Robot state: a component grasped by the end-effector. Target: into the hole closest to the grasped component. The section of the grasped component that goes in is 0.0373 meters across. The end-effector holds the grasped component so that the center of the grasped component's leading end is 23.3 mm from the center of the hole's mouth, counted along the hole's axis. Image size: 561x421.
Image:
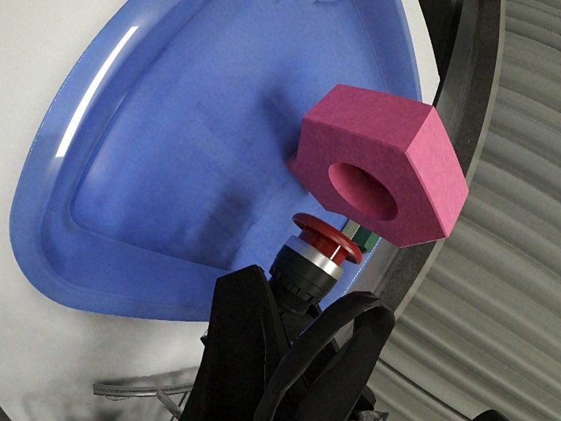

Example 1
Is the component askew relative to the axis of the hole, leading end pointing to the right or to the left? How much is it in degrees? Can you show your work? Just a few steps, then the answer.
Leading end at [332, 230]
30 mm back along its center line: [294, 285]
If it were straight, that would be at [290, 282]
The difference has a component of 5.1 px to the right
At about 2.26 px/mm, that's 5.1 / 2.26 = 2.3 mm
Its back end leans asin(2.3 / 30) = 4° that way, so its leading end points to the left
=> Left, 4 degrees
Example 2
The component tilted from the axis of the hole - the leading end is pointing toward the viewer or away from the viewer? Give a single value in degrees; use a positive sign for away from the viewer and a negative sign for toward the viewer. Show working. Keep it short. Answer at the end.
If it were straight, the component would be seen about 76° from end-on
It's seen about 80° from end-on
Its back end leans 80 - 76 = 4° away from the viewer, so its leading end points toward the viewer
=> -4
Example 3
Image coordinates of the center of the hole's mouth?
[361, 193]
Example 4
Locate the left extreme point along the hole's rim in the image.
[328, 168]
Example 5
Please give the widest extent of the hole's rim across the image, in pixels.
83 px
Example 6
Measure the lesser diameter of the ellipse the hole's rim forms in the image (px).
36 px
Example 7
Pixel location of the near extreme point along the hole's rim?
[374, 176]
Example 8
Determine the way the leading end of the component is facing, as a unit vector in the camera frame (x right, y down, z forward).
[0.58, -0.81, 0.12]
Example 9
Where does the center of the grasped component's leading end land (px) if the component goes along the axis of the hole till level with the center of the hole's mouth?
[361, 193]
